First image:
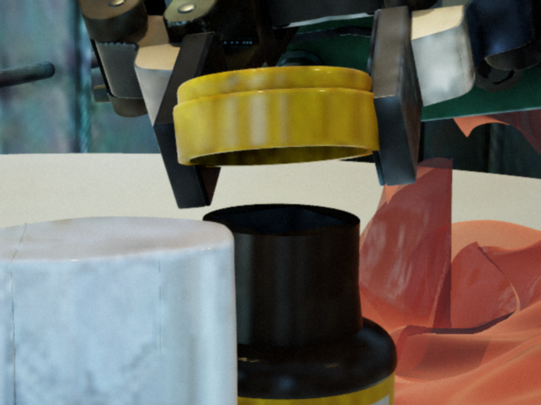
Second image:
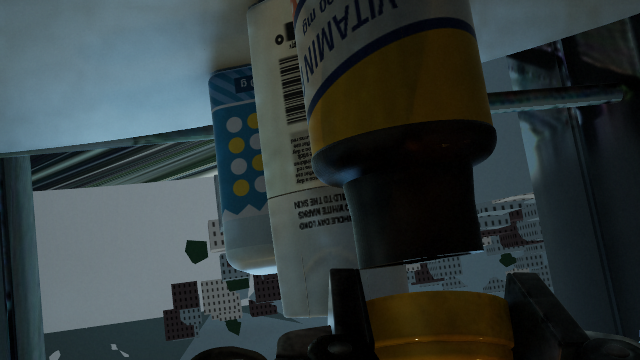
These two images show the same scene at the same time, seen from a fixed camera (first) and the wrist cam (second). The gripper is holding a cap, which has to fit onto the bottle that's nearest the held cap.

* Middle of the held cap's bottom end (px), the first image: (278, 156)
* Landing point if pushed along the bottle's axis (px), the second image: (418, 261)
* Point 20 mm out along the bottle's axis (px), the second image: (433, 341)
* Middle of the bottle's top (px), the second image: (421, 260)
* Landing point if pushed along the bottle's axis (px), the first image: (278, 218)
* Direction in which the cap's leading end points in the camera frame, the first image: [0.06, 1.00, -0.06]
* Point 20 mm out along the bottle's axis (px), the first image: (281, 119)
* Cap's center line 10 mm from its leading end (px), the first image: (275, 106)
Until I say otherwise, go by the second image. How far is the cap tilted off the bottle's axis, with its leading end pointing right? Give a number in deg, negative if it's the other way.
4
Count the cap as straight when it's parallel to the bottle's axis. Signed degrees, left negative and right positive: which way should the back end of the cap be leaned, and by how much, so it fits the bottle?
+4°
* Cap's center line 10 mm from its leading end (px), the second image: (430, 352)
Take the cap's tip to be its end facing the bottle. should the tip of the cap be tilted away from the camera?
no
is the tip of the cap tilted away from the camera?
yes
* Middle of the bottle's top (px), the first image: (281, 218)
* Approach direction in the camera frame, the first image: [0.00, 0.98, 0.20]
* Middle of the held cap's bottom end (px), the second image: (426, 311)
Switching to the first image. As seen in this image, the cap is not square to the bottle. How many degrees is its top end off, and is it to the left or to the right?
4 degrees, to the left
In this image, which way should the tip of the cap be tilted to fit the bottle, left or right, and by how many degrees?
Left, 4 degrees
